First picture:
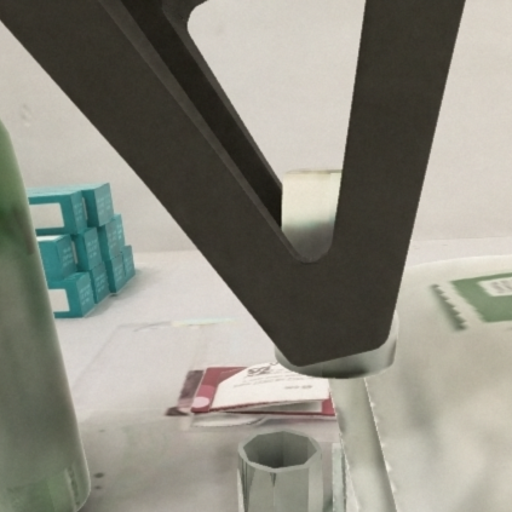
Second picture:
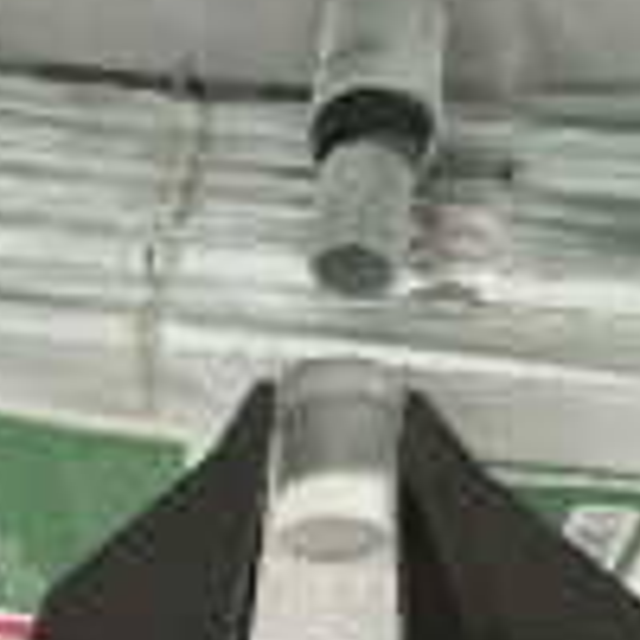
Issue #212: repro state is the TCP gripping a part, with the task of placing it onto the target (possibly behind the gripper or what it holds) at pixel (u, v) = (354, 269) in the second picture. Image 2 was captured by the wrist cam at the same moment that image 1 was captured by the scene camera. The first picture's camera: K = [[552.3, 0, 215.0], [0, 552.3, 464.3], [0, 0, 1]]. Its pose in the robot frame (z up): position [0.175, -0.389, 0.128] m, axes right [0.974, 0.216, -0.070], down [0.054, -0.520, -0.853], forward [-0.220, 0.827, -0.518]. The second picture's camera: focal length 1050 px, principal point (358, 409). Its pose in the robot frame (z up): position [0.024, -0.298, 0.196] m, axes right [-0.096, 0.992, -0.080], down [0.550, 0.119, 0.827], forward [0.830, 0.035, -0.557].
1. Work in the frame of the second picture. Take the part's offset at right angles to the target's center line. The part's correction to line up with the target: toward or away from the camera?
Toward
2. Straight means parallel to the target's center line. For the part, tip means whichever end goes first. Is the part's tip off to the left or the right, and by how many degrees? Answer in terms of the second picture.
The left, 2°
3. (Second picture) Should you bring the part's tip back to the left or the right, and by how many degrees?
The right, 2°
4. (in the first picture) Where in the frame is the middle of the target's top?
(279, 448)
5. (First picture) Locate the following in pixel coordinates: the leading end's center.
(332, 358)
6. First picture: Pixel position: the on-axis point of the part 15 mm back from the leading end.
(336, 269)
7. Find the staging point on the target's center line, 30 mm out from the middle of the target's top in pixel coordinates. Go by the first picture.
(277, 293)
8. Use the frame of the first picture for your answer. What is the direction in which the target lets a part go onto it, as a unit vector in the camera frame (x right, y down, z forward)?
[0.07, 0.85, 0.52]
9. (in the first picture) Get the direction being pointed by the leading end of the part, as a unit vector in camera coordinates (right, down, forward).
[0.06, 0.87, 0.49]
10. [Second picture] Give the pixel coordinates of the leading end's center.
(341, 387)
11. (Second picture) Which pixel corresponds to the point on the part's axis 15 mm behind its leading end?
(336, 462)
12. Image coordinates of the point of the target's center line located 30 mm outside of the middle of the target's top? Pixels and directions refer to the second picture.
(339, 411)
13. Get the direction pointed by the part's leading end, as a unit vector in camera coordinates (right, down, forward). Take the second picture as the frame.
[0.04, -0.83, 0.55]
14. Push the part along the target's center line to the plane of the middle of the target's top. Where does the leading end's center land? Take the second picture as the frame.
(350, 304)
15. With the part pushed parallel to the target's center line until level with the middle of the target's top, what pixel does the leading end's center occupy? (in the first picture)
(328, 450)
